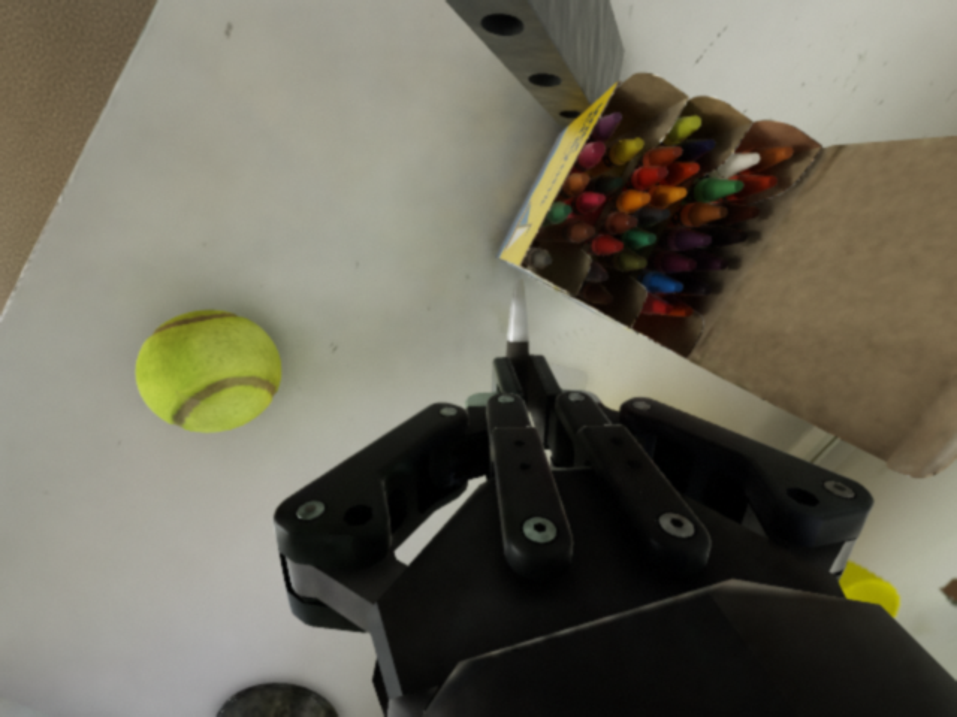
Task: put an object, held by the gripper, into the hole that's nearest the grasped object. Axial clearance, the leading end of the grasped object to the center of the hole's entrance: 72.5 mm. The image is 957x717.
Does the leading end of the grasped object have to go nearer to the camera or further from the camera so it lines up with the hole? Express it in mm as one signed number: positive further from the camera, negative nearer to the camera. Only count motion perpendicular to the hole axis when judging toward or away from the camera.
5

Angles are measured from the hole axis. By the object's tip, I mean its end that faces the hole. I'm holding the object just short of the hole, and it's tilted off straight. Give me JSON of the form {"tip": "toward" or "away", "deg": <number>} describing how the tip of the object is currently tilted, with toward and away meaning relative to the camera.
{"tip": "away", "deg": 6.7}

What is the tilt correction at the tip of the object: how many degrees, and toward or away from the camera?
6.7° toward the camera

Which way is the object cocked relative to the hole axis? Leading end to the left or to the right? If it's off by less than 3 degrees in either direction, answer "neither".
left
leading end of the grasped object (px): (519, 279)
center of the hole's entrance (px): (544, 80)
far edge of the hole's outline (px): (544, 86)
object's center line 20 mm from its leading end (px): (518, 329)
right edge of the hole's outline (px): (562, 81)
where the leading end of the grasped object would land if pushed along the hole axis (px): (545, 75)
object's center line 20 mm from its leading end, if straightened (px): (512, 327)
